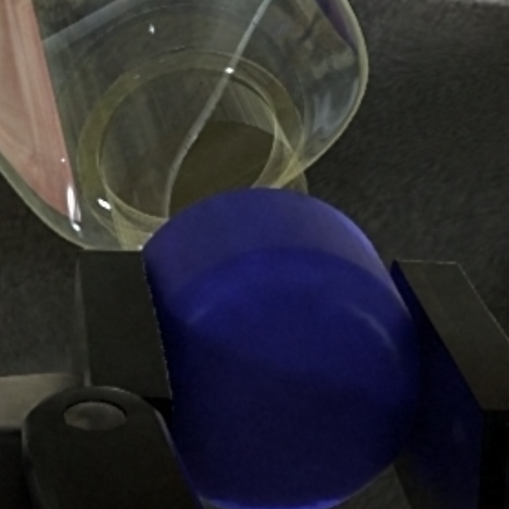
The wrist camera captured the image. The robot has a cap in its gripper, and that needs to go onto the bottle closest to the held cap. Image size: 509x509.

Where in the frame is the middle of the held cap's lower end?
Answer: (254, 313)
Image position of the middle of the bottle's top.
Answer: (212, 209)
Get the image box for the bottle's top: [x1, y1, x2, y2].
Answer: [114, 120, 309, 292]
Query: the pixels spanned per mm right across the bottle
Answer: 7.8
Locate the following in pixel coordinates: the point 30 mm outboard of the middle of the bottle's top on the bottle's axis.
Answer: (265, 348)
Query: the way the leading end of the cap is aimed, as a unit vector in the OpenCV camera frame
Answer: [-0.05, -0.24, 0.97]
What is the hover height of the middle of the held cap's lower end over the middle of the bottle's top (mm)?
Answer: 22.9 mm
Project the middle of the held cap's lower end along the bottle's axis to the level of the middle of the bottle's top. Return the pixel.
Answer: (215, 211)
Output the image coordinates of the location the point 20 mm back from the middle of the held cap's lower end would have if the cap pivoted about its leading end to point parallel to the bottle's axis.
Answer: (297, 426)
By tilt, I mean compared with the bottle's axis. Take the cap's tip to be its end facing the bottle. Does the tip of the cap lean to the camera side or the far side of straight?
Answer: It leans to the far side, by 9.0°.
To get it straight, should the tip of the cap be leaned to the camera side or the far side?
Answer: Lean it 9.0° to the camera side.
